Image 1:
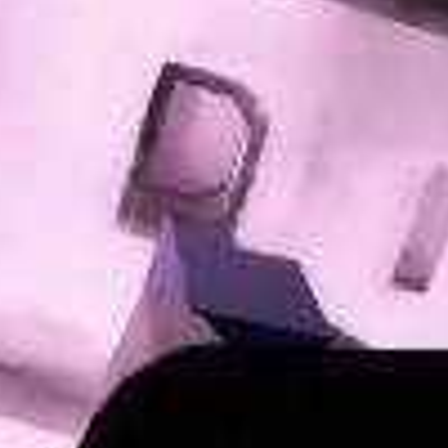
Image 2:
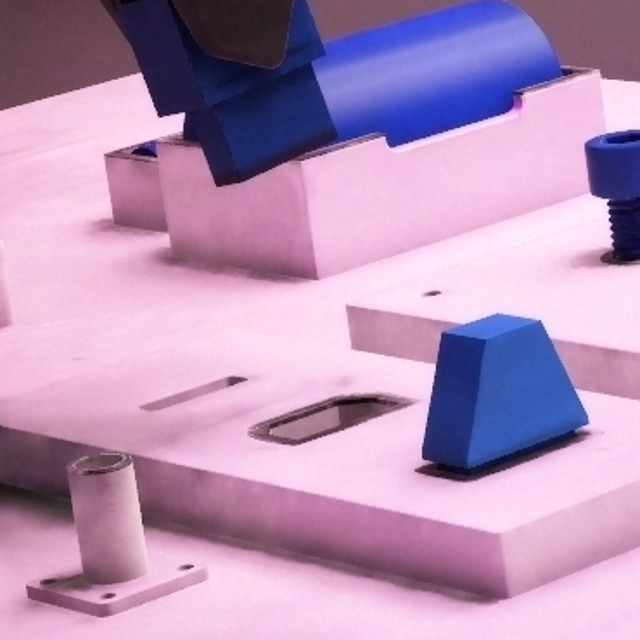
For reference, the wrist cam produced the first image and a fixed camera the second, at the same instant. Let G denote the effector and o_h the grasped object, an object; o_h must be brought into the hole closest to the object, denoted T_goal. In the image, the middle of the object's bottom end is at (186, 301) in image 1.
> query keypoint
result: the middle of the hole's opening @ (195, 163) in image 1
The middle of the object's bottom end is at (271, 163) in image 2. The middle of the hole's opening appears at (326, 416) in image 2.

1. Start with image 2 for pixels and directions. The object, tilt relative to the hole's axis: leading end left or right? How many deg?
12° right
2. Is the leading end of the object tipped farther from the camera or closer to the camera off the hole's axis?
closer
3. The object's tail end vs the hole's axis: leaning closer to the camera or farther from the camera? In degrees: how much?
5° farther
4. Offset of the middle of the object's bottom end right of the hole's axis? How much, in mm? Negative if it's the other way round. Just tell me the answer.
-2.5
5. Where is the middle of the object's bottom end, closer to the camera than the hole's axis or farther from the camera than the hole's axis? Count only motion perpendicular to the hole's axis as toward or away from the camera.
farther
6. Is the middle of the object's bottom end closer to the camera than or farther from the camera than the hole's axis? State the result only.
farther
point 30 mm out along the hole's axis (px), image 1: (166, 281)
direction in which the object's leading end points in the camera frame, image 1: [-0.21, -0.31, 0.93]
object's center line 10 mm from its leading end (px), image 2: (245, 93)
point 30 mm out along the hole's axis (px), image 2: (296, 202)
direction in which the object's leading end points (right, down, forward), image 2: [0.33, 0.92, 0.20]
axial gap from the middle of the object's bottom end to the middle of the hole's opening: 35.4 mm
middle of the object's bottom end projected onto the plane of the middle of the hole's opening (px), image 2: (307, 417)
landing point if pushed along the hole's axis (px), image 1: (217, 158)
